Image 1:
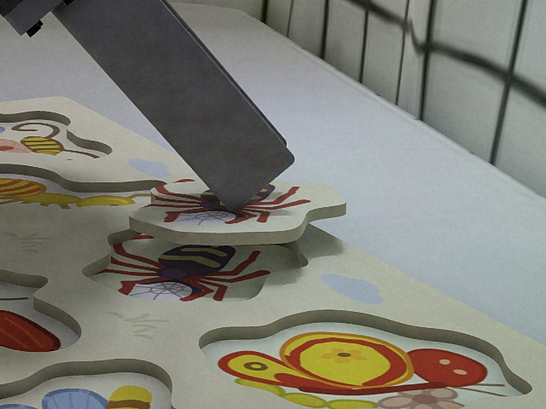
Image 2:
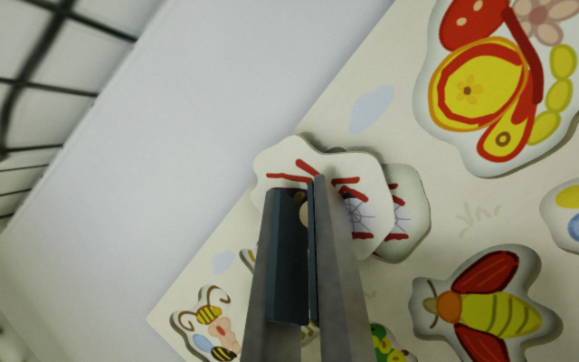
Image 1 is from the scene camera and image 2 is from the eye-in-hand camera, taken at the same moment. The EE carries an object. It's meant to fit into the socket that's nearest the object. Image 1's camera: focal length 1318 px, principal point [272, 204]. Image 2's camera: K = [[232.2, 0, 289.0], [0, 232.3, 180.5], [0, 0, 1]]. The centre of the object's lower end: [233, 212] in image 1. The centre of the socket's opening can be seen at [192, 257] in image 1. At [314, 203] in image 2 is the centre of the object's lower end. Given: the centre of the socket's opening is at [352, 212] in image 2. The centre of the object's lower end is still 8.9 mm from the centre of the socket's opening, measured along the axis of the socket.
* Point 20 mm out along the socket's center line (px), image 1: [195, 188]
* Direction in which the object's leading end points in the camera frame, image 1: [0.00, 0.97, 0.26]
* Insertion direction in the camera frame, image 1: [-0.05, 0.95, 0.31]
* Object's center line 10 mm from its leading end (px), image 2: [308, 213]
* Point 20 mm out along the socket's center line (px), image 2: [348, 231]
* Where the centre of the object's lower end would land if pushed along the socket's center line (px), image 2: [318, 197]
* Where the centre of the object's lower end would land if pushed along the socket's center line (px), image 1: [232, 242]
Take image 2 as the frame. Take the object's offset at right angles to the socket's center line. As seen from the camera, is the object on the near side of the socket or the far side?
near
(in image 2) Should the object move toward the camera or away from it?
away
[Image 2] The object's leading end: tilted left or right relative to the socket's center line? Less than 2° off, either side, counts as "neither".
neither
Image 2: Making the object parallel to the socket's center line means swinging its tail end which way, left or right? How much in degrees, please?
1° right
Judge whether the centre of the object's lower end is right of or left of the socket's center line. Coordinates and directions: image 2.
Left
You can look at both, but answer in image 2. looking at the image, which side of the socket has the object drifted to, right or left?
left
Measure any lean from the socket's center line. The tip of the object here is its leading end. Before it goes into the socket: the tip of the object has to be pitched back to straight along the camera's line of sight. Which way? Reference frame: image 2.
Away from the lens
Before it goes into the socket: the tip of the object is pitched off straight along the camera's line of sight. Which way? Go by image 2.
Toward the lens
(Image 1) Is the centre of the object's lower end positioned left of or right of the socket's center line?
Right
